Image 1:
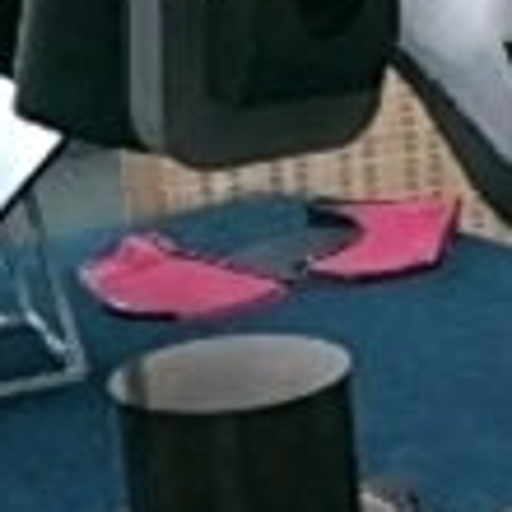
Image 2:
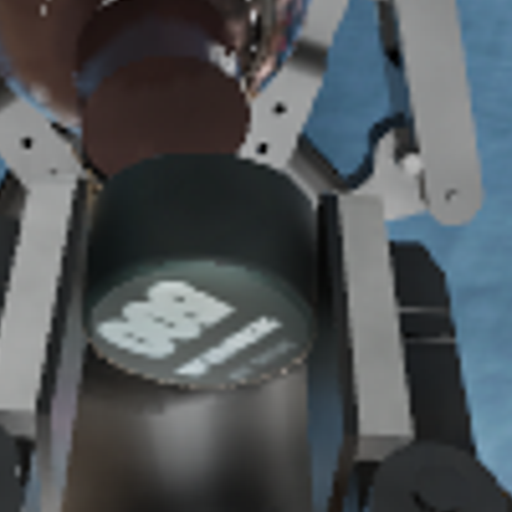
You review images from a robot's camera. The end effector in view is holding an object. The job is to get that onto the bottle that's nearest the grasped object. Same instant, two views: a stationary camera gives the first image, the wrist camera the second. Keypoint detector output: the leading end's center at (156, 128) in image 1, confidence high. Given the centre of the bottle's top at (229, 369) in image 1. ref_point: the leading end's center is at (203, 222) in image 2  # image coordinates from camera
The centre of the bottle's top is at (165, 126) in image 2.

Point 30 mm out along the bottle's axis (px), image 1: (196, 68)
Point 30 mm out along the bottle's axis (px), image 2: (192, 276)
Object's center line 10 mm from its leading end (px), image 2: (199, 290)
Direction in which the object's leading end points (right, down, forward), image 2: [0.06, -0.80, 0.60]
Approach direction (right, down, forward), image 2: [-0.10, -0.66, 0.75]
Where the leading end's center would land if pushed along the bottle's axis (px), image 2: (179, 102)
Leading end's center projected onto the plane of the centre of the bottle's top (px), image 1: (185, 375)

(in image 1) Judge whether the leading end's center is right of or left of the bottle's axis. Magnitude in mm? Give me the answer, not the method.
4.4 mm left

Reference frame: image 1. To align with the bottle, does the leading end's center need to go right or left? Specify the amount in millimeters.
4.4 mm right

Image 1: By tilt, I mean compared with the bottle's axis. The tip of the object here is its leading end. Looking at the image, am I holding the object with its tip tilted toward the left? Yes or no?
Yes

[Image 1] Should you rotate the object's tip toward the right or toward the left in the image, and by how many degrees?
Toward the right, 15°

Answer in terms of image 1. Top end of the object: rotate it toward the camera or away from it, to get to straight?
Away

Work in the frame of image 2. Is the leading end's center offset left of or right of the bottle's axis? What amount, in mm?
2.5 mm right

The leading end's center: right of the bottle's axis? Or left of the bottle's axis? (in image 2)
Right

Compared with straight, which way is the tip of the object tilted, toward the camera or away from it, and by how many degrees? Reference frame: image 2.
Toward the camera, 10°

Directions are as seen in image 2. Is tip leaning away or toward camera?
toward
